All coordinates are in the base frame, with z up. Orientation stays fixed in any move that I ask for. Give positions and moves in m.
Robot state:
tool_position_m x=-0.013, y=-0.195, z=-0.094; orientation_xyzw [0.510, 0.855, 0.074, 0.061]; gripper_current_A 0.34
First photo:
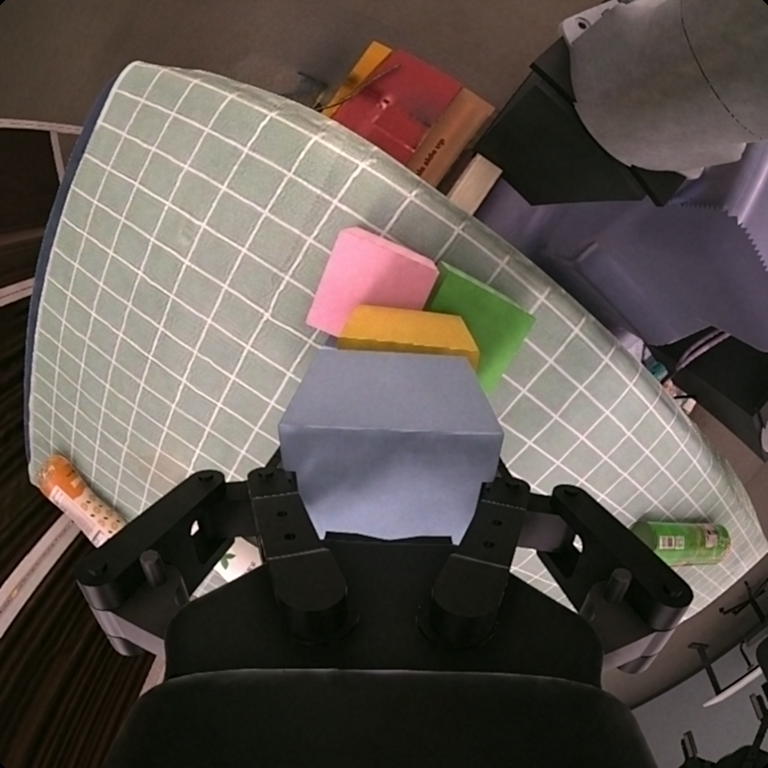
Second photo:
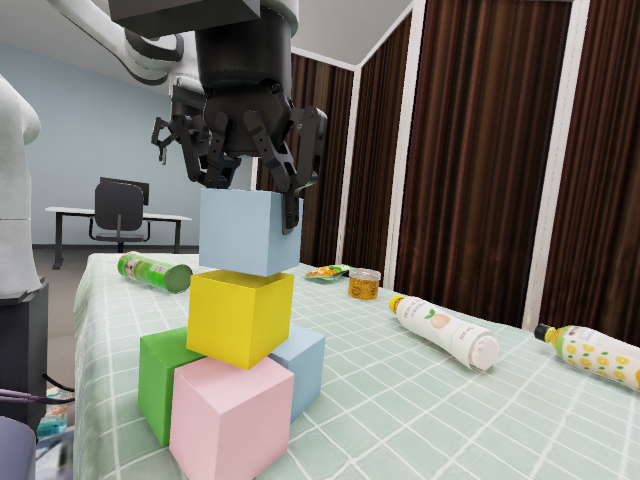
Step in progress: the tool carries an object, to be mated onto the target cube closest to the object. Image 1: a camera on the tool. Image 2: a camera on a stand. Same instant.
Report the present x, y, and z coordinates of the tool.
x=-0.013, y=-0.195, z=-0.094
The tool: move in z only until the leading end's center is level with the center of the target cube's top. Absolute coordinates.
x=-0.013, y=-0.195, z=-0.103
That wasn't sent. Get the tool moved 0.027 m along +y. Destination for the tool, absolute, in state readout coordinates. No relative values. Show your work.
Now at x=-0.013, y=-0.195, z=-0.094
Move by x=0.000, y=0.027, z=0.000
x: -0.013 + 0.000 = -0.013
y: -0.195 + 0.027 = -0.168
z: -0.094 + 0.000 = -0.094
Answer: x=-0.013, y=-0.168, z=-0.094
